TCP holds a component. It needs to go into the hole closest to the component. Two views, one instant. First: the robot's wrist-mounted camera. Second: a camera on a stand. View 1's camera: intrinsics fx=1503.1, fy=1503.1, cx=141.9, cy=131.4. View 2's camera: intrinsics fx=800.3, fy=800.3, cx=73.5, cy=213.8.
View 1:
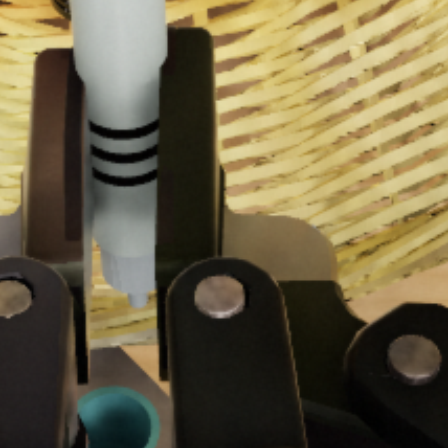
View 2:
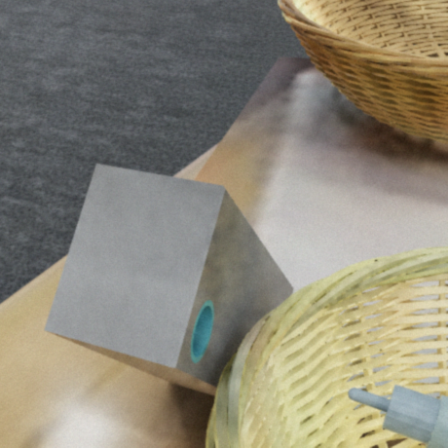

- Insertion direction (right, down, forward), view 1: [0.03, 0.63, 0.78]
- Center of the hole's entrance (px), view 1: (112, 428)
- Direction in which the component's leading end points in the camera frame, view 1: [0.04, 0.71, 0.70]
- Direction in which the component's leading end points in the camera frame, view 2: [-0.88, -0.27, 0.38]
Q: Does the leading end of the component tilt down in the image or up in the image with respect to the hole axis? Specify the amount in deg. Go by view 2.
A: Up, 4.3 deg
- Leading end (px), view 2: (348, 391)
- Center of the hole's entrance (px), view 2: (202, 331)
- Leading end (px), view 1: (138, 305)
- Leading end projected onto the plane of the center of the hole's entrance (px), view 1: (146, 421)
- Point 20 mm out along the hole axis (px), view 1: (106, 362)
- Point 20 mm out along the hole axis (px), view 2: (289, 354)
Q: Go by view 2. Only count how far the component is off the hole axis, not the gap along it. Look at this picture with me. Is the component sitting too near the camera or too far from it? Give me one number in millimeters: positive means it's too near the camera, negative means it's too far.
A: +3 mm
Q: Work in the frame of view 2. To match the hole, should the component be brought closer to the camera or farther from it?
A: Farther
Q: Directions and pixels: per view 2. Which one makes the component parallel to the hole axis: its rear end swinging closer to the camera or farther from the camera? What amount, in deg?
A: Closer, 4.9 deg
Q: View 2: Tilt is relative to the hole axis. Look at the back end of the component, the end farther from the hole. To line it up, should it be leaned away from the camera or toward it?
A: Toward it
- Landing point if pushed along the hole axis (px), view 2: (194, 349)
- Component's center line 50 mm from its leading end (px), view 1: (119, 32)
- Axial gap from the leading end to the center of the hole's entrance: 34 mm
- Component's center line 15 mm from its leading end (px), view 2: (424, 418)
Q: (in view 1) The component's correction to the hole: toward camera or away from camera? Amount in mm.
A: Toward camera, 1 mm.
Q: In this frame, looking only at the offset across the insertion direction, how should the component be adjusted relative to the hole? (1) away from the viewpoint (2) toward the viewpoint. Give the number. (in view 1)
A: 2
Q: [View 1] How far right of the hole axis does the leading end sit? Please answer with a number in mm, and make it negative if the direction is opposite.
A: 5
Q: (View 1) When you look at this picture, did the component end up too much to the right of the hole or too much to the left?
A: right
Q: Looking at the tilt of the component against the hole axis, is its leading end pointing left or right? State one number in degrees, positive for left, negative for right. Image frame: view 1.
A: 0.0
